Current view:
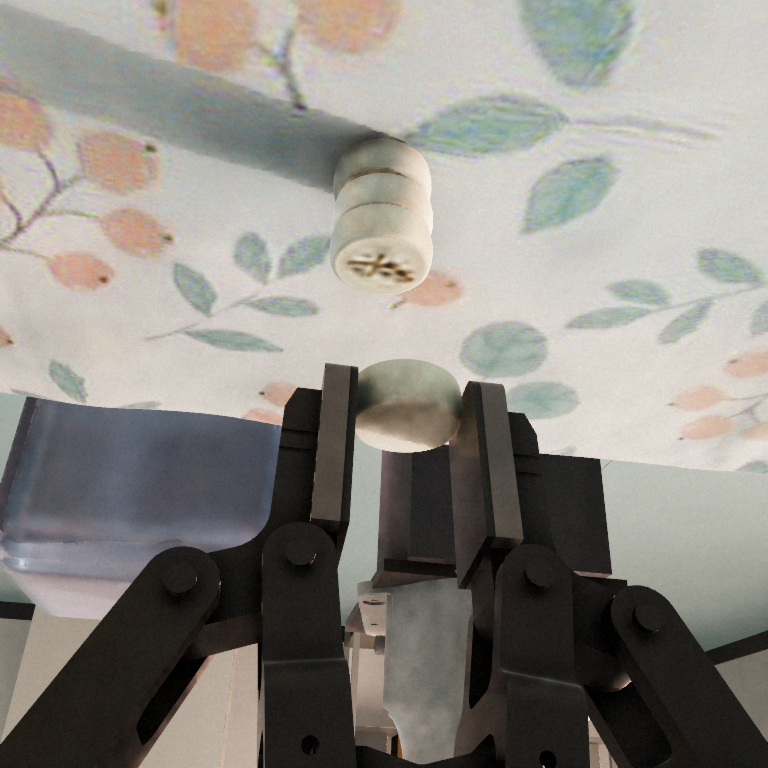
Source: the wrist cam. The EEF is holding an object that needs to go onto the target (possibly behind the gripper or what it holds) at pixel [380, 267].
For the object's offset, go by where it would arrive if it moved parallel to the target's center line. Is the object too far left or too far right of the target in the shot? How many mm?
Right, 6.7 mm
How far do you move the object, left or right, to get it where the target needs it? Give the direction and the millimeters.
6.7 mm left
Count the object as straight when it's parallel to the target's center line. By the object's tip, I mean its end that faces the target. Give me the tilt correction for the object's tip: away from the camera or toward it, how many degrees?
Toward the camera, 4°
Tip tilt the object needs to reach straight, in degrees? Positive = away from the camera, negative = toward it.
-4°
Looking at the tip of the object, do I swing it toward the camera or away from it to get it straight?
Toward
